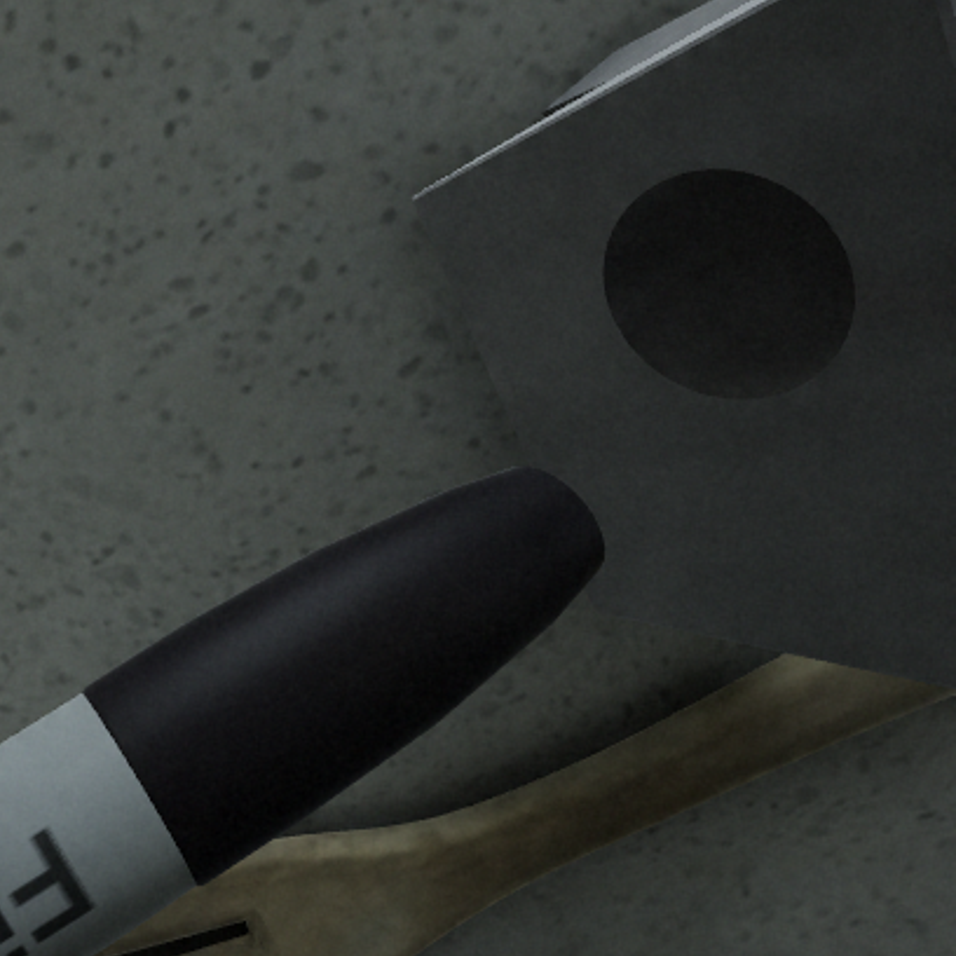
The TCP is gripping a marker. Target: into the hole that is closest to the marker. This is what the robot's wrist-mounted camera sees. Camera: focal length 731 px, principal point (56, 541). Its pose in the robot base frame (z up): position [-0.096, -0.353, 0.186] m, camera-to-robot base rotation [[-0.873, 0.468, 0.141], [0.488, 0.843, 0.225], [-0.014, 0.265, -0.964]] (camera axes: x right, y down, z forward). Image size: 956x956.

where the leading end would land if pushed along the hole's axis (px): (774, 371)

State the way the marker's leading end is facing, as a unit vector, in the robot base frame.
[-0.97, 0.00, -0.23]
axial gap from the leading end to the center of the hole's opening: 31.8 mm

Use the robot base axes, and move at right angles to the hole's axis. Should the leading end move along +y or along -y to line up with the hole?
-y
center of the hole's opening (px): (713, 291)

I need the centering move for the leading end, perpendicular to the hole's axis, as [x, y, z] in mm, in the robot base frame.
[0.9, -10.3, -3.4]

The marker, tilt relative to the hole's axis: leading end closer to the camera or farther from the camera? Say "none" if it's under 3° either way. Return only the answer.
none

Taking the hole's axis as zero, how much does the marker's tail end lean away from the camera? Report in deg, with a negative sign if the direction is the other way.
1
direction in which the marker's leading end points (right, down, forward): [0.85, -0.51, 0.09]
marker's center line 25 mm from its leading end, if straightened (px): (359, 647)
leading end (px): (550, 520)

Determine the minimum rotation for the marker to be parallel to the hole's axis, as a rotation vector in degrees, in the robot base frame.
[0, -1, 0]
